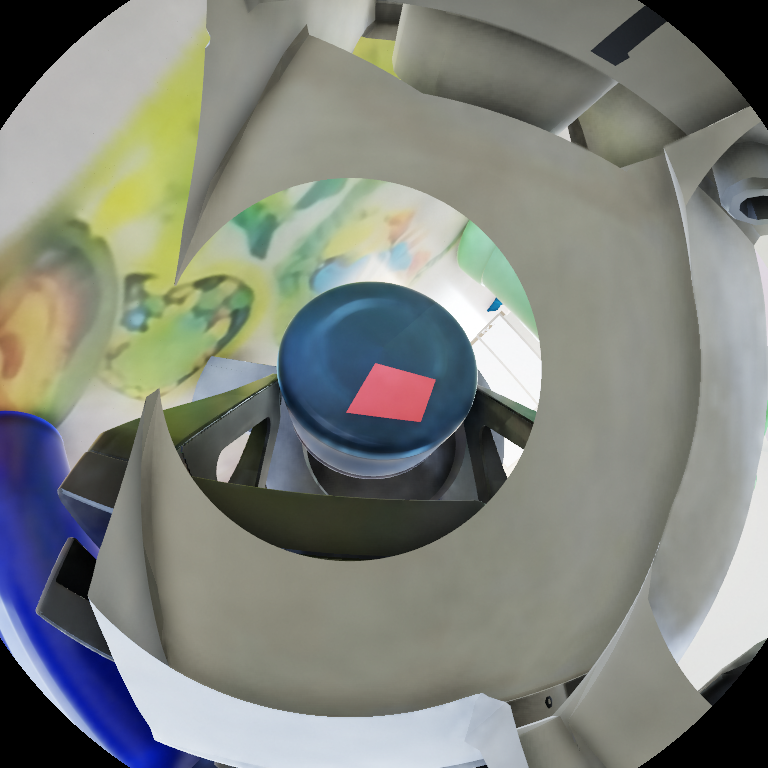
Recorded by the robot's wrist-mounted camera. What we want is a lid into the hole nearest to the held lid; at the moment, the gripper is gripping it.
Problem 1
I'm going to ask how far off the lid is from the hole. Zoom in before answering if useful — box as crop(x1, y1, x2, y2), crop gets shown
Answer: crop(190, 220, 560, 590)
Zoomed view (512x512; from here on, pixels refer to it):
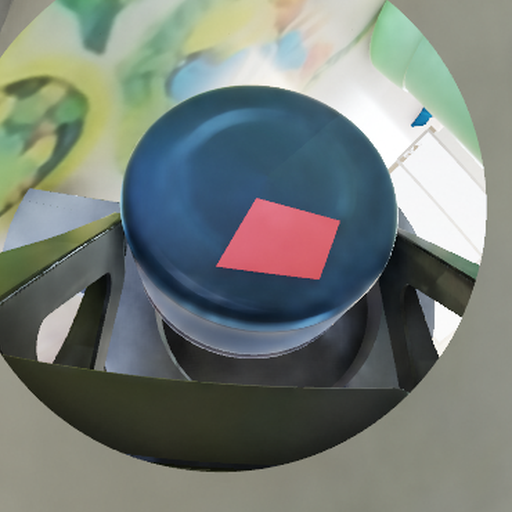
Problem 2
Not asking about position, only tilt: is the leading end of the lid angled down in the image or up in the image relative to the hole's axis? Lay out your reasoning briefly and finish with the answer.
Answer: Leading end at (249, 248)
30 mm back along its center line: (261, 199)
If it were straight, that would be at (256, 213)
The difference has a component of 15.5 px up in the image
At about 3.6 px/mm, that's 15.5 / 3.6 = 4.3 mm
Its rear end leans asin(4.3 / 30) = 8° that way, so its leading end points down in the image
=> down
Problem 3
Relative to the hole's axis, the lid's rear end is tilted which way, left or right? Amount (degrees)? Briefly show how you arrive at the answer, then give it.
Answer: Leading end at (249, 248)
30 mm back along its center line: (261, 199)
If it were straight, that would be at (256, 213)
The difference has a component of 5.4 px right
At about 3.9 px/mm, that's 5.4 / 3.9 = 1.4 mm
Its rear end leans asin(1.4 / 30) = 3° that way, so its leading end points left
=> right, 3°
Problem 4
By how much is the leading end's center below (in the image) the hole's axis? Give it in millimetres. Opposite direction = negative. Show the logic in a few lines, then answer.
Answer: Leading end at (249, 248), hole at (271, 296)
Gap along the axis ≈ 6.2 mm
Pushed straight in, it lands at (248, 254)
Its miss has a component of 41.5 px up in the image
Scale that way ≈ 2.96 px/mm
Offset = 41.5 / 2.96 = 14.0 mm
=> -14.0
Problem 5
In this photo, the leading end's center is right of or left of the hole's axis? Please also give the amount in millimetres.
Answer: left, 7.7 mm
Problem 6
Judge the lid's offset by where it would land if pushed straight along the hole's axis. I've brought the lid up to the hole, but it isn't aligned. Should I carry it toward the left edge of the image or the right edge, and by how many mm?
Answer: The right edge, 7.7 mm
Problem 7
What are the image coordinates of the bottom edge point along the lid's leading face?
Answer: (249, 359)
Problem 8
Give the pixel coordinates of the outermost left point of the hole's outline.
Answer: (154, 292)
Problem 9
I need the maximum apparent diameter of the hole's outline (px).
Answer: 228 px
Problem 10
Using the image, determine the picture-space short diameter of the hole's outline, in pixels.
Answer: 221 px
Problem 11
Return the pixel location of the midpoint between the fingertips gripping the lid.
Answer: (257, 240)
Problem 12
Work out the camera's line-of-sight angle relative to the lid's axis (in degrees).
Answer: 26°
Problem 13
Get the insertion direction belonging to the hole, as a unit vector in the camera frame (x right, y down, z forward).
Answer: [-0.10, 0.34, 0.93]
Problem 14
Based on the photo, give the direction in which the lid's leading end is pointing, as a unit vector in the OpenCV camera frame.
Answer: [-0.15, 0.47, 0.87]
